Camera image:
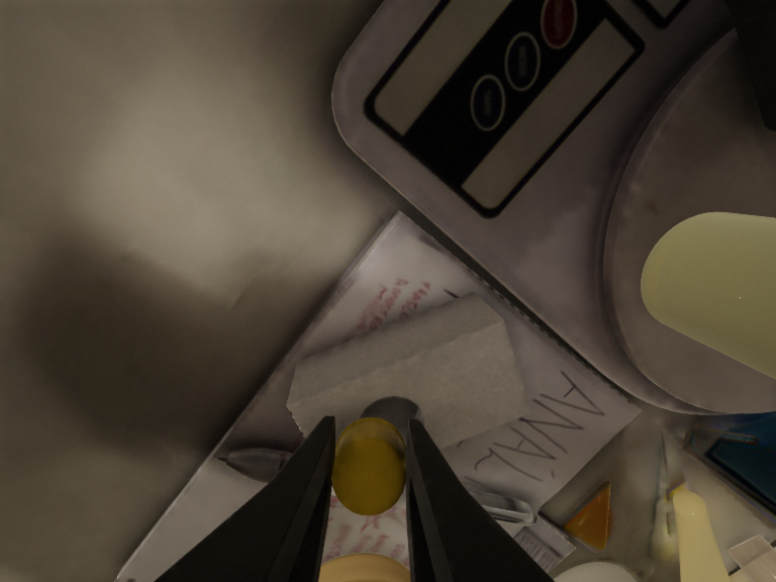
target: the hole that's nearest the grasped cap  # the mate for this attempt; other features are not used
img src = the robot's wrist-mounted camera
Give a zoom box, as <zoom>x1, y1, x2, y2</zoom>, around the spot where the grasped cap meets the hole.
<zoom>230, 330, 460, 560</zoom>
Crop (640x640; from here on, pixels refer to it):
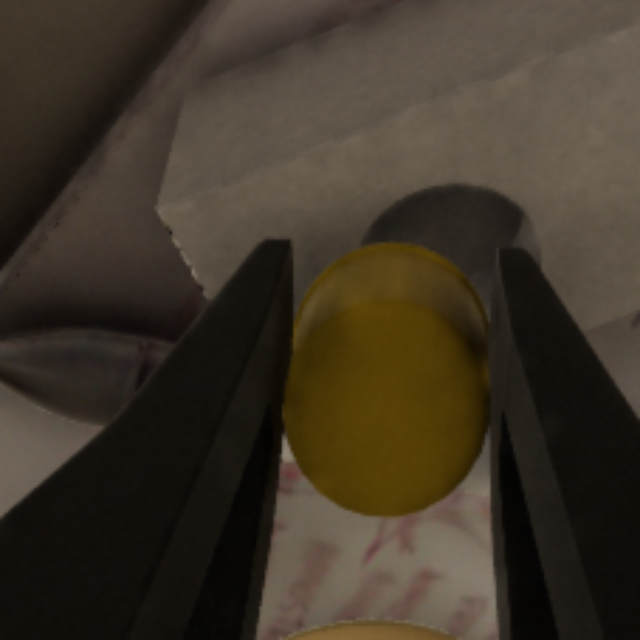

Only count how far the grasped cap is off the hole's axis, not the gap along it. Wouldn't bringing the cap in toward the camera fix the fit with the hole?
No

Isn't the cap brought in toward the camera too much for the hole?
Yes

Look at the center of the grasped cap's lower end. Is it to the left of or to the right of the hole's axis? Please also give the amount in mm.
7.9 mm left

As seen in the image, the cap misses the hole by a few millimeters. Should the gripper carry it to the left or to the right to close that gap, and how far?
To the right, 7.9 mm

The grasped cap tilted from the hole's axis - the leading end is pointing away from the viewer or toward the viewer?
Away

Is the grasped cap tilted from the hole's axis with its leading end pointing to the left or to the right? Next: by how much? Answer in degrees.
2° right

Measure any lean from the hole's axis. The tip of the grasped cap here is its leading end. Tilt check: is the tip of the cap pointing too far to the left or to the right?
right

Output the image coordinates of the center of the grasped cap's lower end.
(391, 344)

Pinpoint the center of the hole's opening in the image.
(449, 265)

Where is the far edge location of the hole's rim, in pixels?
(459, 341)

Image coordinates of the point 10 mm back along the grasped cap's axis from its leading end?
(389, 376)

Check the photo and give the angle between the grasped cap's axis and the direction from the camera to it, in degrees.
17

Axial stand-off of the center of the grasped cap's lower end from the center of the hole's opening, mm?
13.6 mm

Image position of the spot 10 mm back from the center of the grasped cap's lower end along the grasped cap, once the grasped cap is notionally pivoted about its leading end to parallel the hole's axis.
(398, 416)

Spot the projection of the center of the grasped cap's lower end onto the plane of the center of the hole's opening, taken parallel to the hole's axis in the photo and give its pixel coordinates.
(384, 264)

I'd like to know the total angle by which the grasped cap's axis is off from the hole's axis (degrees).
25
